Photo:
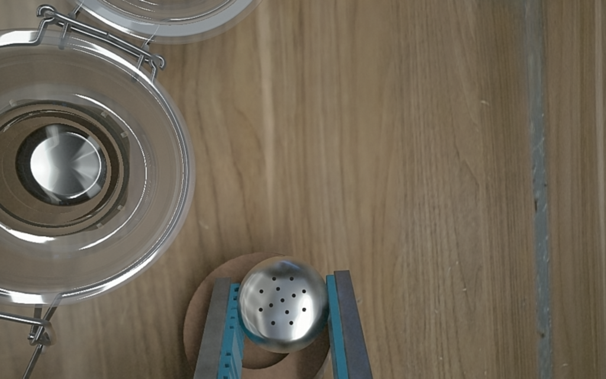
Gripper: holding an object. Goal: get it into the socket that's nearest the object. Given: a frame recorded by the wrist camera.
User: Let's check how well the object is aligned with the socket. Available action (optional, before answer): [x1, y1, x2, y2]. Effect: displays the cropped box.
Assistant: [170, 149, 400, 379]
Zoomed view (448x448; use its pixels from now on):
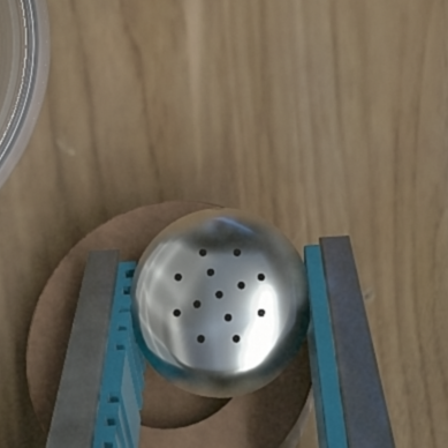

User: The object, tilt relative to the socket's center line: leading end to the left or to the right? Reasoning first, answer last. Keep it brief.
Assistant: Leading end at (223,307)
20 mm back along its center line: (219,295)
If it were straight, that would be at (213,278)
The difference has a component of 5.9 px to the right
At about 5.58 px/mm, that's 5.9 / 5.58 = 1.1 mm
Its back end leans asin(1.1 / 20) = 3° that way, so its leading end points to the left
So: left

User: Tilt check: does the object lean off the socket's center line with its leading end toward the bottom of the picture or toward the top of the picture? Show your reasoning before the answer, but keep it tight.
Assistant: Leading end at (223,307)
20 mm back along its center line: (219,295)
If it were straight, that would be at (213,278)
The difference has a component of 16.1 px toward the bottom of the picture
At about 5.58 px/mm, that's 16.1 / 5.58 = 2.9 mm
Its back end leans asin(2.9 / 20) = 8° that way, so its leading end points toward the top of the picture
So: up

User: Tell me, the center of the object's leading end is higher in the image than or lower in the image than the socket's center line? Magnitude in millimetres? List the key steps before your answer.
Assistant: Leading end at (223,307), socket at (171,336)
Gap along the axis ≈ 7.9 mm
Pushed straight in, it lands at (226,317)
Its miss has a component of 18.5 px toward the top of the picture
Scale that way ≈ 4.9 px/mm
Offset = 18.5 / 4.9 = 3.8 mm
So: higher, 3.8 mm
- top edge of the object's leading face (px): (224,224)
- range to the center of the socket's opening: 17.6 cm
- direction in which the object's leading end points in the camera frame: [0.00, 0.38, 0.93]
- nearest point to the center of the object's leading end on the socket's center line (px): (165,327)
